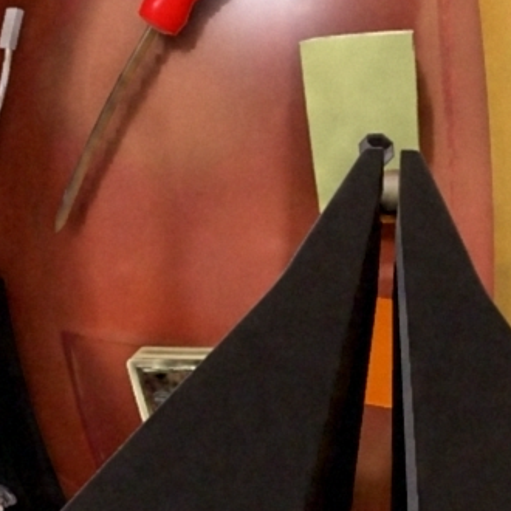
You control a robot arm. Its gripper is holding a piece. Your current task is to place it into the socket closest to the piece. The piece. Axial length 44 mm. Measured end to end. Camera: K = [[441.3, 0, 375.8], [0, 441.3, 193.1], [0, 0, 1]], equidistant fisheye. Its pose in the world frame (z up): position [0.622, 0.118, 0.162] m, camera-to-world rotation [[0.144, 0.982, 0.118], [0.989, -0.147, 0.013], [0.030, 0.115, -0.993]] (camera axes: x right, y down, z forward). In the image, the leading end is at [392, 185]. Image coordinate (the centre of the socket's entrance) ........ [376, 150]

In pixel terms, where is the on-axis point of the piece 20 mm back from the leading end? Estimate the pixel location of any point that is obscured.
[391, 194]
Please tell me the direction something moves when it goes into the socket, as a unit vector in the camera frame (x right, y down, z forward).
[0.09, -0.39, 0.92]
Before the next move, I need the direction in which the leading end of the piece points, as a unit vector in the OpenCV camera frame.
[0.05, -0.11, 0.99]
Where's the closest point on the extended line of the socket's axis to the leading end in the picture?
[365, 188]
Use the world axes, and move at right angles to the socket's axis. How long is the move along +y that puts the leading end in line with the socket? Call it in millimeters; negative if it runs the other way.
-6.6
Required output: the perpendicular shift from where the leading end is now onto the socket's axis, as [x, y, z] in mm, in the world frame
[-0.1, -6.6, -1.1]
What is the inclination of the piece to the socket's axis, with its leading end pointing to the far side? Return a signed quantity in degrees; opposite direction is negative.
17
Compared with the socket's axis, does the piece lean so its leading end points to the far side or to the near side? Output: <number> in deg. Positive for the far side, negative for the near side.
17
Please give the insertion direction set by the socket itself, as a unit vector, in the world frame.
[-0.26, 0.16, -0.95]
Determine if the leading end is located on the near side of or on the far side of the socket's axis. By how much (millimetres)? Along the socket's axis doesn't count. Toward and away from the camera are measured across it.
2.4 mm to the near side
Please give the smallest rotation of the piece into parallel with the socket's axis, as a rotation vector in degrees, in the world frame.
[5, 16, 1]
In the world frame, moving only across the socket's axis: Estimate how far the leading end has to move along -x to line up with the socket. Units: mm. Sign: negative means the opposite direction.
0.1
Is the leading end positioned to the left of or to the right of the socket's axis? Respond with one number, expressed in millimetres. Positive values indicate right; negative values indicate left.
6.2
